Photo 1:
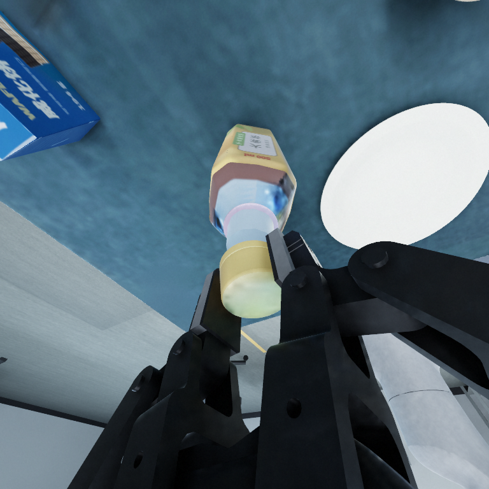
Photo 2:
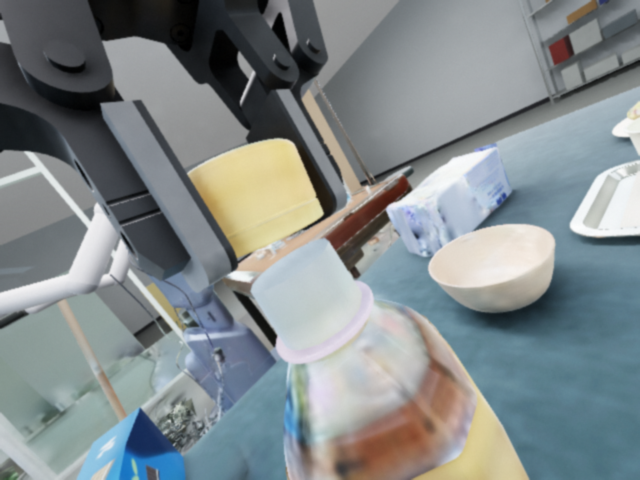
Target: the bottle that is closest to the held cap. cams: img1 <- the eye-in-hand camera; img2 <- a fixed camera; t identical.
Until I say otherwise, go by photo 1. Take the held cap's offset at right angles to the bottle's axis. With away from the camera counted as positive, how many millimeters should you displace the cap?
-2.7 mm
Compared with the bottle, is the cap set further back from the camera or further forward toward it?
Further back
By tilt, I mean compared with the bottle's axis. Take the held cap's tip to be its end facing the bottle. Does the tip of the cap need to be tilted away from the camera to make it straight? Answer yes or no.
no
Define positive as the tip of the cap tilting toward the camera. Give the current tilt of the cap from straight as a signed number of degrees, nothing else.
-1.9
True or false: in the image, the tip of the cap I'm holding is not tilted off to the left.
False
